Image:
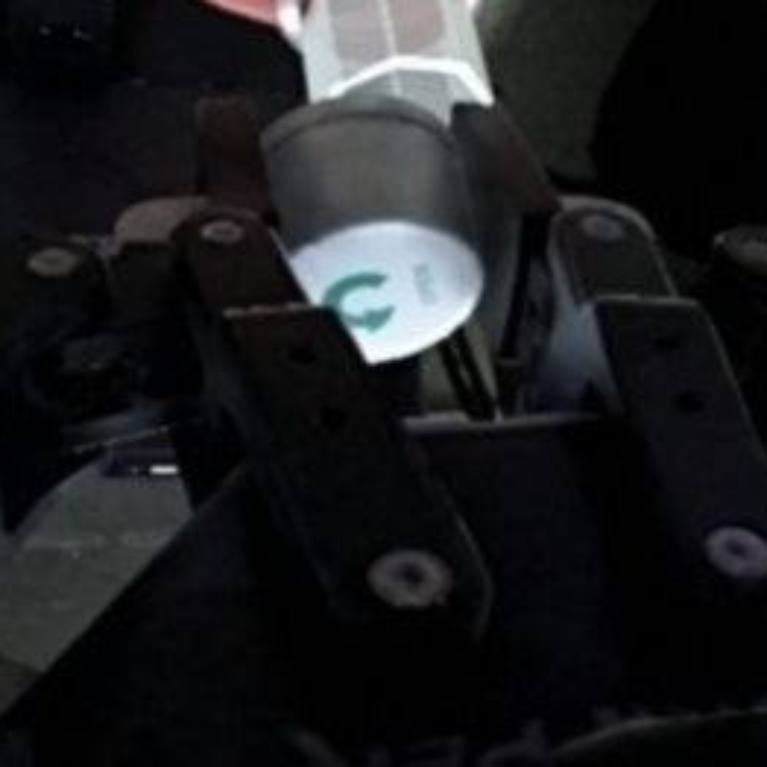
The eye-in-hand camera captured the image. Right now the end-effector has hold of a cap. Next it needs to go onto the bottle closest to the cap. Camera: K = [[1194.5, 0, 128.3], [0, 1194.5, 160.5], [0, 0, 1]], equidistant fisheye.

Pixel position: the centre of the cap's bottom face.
(352, 172)
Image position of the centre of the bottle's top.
(403, 115)
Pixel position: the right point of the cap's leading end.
(459, 150)
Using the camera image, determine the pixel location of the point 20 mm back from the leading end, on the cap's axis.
(371, 280)
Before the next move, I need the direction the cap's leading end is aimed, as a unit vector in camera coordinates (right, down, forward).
[0.00, -0.71, 0.71]
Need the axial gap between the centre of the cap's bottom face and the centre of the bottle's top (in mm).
5.9 mm
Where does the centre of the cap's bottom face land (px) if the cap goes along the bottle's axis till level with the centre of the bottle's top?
(346, 139)
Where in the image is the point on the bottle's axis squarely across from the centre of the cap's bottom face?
(410, 149)
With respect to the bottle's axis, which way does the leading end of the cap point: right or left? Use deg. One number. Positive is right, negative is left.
-1
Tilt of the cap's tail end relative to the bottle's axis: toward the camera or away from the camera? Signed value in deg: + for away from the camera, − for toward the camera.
-9
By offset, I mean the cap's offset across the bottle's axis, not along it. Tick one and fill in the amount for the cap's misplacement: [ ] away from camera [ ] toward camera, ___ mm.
Away from camera, 3.2 mm
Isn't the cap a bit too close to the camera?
No
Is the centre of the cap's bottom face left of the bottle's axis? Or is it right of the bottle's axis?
left
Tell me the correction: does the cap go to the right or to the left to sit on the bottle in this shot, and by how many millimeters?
To the right, 8.8 millimeters
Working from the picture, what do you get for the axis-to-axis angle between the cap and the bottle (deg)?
10 deg
